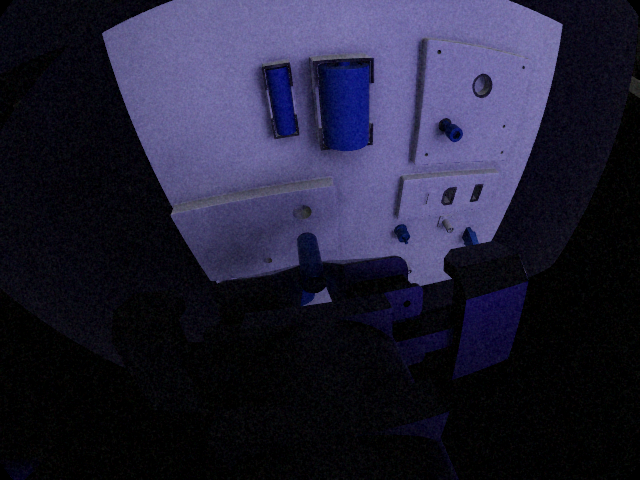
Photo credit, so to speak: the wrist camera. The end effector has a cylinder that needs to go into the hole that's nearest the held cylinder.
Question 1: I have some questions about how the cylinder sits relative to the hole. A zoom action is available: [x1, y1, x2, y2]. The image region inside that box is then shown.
[230, 160, 380, 310]
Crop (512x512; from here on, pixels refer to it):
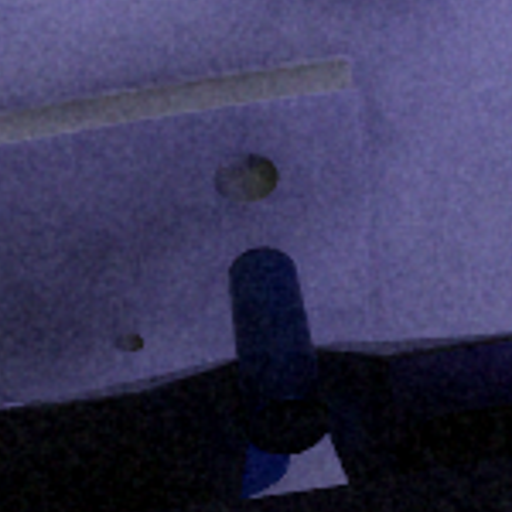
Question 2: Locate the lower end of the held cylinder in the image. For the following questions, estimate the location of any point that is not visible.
(262, 274)
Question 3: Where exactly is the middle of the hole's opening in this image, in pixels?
(246, 179)
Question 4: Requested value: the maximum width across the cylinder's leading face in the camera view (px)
70
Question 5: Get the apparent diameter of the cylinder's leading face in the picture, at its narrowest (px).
56
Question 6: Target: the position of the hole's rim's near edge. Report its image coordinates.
(242, 154)
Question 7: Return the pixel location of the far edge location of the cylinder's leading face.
(266, 302)
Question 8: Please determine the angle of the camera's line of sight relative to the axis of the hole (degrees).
41
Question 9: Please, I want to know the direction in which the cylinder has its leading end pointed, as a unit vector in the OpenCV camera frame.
[-0.13, -0.58, 0.80]
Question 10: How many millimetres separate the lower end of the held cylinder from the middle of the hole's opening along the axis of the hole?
36.3 mm
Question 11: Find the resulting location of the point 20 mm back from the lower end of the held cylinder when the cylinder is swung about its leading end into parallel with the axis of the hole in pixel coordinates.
(271, 342)
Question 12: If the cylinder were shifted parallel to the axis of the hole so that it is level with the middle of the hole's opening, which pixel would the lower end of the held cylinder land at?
(248, 172)
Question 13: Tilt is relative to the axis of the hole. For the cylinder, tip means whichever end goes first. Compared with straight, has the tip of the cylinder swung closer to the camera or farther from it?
farther
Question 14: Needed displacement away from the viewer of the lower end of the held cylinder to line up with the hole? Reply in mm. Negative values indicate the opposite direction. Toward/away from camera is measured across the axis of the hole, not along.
2.3
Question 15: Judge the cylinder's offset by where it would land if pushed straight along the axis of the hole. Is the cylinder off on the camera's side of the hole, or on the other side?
the camera's side
